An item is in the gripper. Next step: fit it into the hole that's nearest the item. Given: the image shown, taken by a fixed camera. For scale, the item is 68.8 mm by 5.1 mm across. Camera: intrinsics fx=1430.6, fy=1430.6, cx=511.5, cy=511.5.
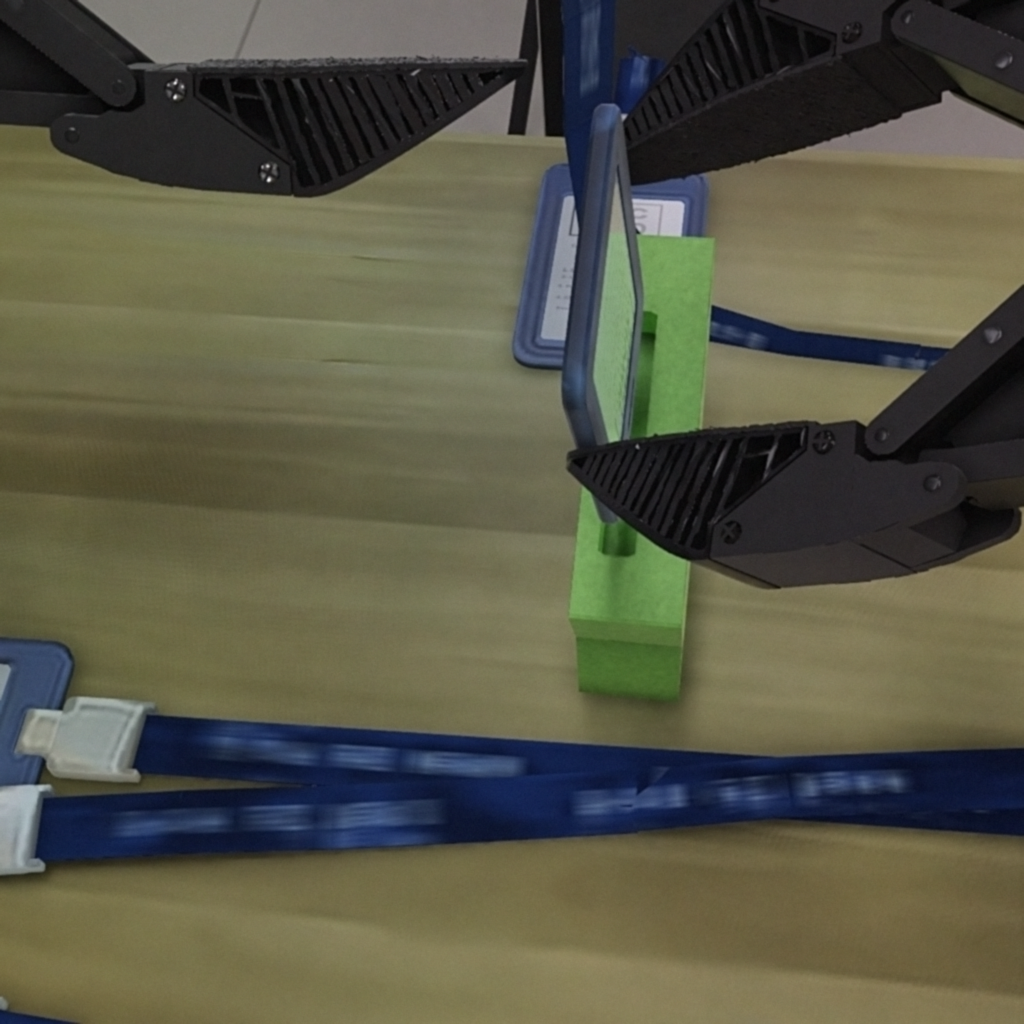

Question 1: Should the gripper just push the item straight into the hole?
Yes. It's lined up and straight, so push it straight in.
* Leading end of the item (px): (623,411)
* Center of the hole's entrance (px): (628,430)
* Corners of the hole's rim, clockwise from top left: (622,309), (658,311), (635,557), (597,554)
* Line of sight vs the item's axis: 19°
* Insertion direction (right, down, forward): [0.11, 0.25, 0.96]
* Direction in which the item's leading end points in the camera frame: [0.14, 0.25, 0.96]
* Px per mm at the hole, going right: 3.5
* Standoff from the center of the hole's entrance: 16.5 mm
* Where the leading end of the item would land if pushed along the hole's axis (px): (625,429)
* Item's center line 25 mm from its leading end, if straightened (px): (620,381)
